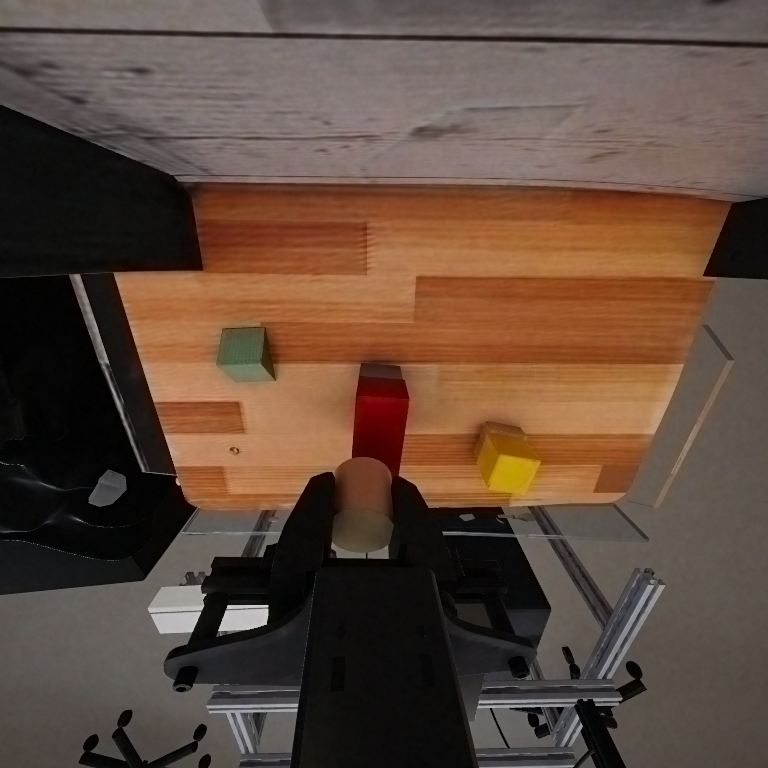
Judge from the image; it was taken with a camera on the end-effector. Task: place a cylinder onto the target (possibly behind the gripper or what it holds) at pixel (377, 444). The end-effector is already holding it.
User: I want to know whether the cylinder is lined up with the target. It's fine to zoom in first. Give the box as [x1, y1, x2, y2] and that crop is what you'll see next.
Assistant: [270, 320, 490, 540]
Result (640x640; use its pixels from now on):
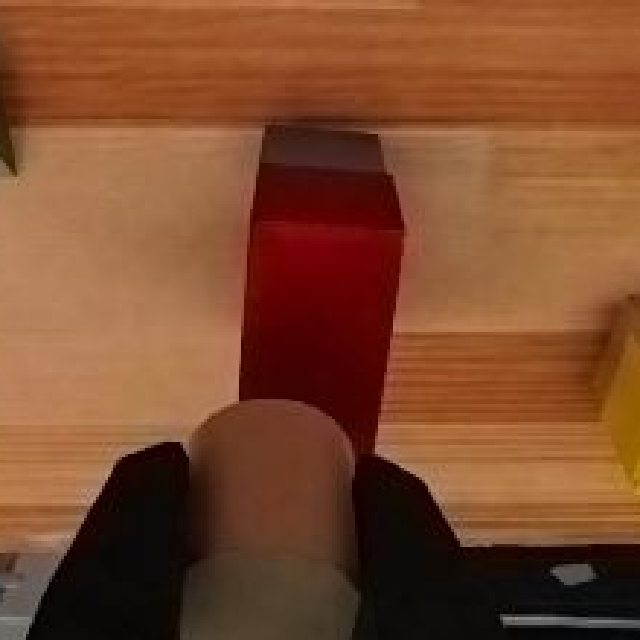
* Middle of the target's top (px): (314, 361)
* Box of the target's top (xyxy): [231, 220, 407, 484]
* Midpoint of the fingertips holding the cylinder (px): (266, 499)
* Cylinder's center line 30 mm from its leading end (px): (255, 616)
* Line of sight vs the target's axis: 34 degrees
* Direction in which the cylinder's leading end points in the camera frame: [0.00, -0.47, 0.88]
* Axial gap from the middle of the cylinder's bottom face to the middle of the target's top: 24.1 mm
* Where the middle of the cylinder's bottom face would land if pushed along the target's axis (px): (275, 376)
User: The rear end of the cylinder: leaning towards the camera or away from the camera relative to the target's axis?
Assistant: Away
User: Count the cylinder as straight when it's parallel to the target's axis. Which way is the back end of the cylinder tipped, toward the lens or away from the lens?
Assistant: Away from the lens
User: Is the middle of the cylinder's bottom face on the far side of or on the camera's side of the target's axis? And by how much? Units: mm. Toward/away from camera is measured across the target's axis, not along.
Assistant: Far side, 3.8 mm
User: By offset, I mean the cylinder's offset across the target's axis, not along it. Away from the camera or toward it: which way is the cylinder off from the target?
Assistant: away
